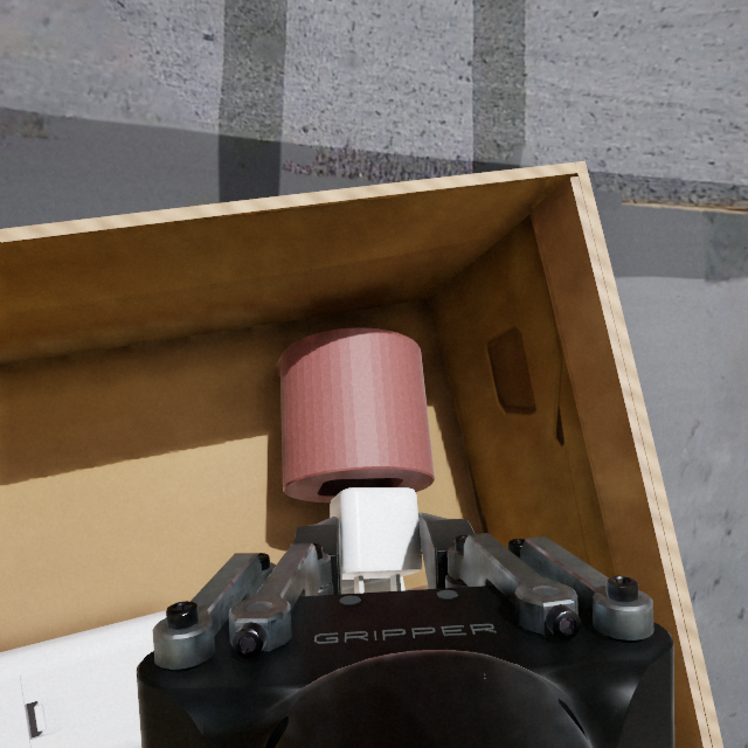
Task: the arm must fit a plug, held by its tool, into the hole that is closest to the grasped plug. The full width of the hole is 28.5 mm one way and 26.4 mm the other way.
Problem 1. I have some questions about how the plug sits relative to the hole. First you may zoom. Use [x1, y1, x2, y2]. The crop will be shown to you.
[270, 450, 460, 640]
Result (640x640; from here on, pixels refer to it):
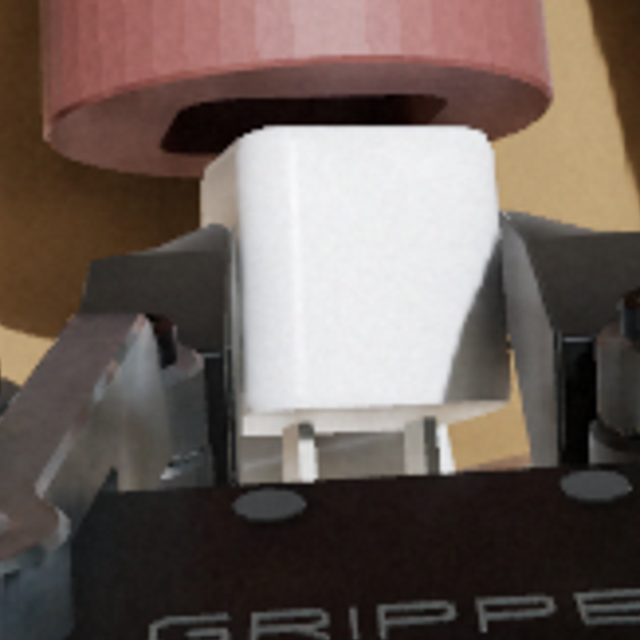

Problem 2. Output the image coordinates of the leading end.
[342, 145]

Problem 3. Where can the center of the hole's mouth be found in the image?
[300, 125]

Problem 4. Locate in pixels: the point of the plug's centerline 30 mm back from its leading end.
[360, 448]

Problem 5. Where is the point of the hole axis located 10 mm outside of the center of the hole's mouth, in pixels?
[306, 220]

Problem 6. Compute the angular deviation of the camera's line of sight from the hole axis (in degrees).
78°

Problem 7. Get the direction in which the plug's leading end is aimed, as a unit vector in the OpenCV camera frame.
[-0.06, -0.93, 0.37]

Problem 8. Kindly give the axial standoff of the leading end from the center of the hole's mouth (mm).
3.8 mm

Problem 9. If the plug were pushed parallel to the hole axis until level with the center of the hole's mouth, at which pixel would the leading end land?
[340, 109]

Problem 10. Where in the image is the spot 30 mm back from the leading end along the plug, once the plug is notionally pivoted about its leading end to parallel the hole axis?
[364, 447]

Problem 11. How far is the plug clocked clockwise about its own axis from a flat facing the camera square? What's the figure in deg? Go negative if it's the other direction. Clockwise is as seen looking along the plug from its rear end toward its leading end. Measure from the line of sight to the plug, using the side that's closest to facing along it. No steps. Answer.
17

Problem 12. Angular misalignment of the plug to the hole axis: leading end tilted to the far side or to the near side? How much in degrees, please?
near side, 1°

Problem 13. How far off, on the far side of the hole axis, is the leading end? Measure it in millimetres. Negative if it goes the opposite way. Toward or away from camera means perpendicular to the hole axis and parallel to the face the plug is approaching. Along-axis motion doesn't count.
-6.3

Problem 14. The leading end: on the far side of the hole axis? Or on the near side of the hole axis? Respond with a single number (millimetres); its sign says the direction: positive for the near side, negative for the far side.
6.3

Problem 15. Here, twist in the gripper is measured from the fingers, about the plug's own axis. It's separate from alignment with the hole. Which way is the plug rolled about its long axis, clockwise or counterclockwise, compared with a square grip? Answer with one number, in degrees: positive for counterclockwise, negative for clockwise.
-15

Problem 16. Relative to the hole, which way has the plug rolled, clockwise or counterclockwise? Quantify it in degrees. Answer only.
clockwise, 5°
